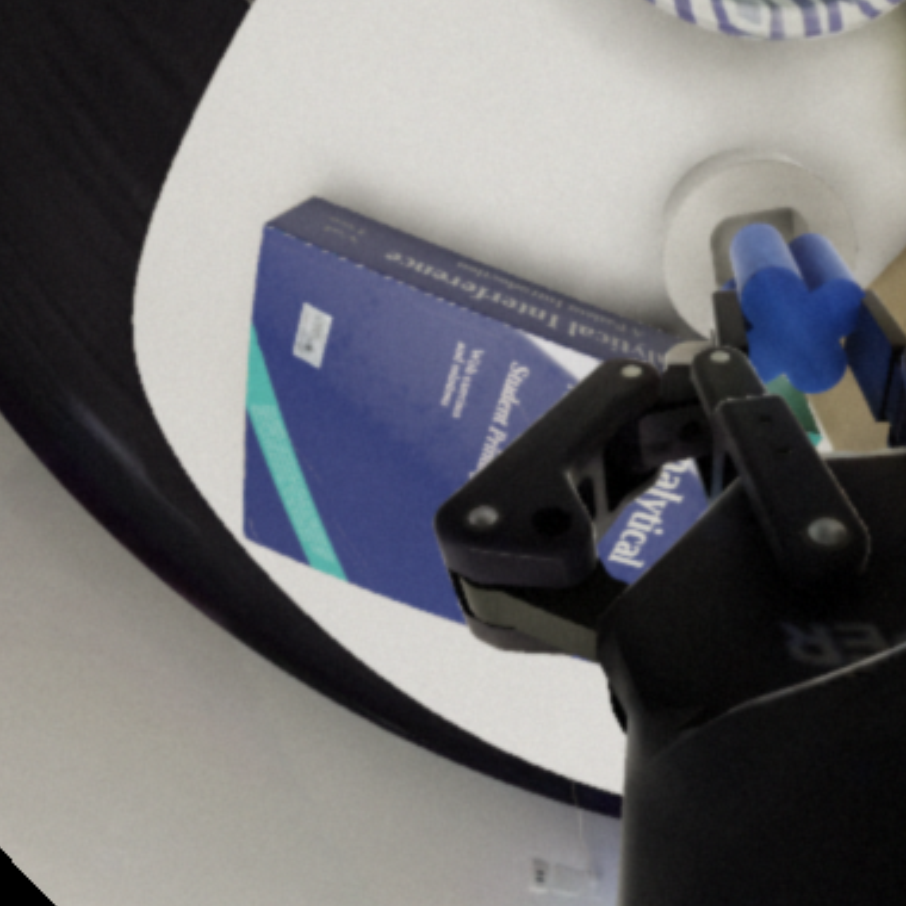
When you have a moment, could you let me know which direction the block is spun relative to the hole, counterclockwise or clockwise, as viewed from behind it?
Clockwise
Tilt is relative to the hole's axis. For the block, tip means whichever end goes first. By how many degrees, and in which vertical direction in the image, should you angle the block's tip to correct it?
2° down
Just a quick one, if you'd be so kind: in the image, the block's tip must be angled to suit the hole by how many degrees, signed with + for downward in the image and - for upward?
+2°
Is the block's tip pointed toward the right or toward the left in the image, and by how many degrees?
Toward the right, 4°
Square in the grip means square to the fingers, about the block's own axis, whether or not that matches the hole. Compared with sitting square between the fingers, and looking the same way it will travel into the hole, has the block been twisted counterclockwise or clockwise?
clockwise
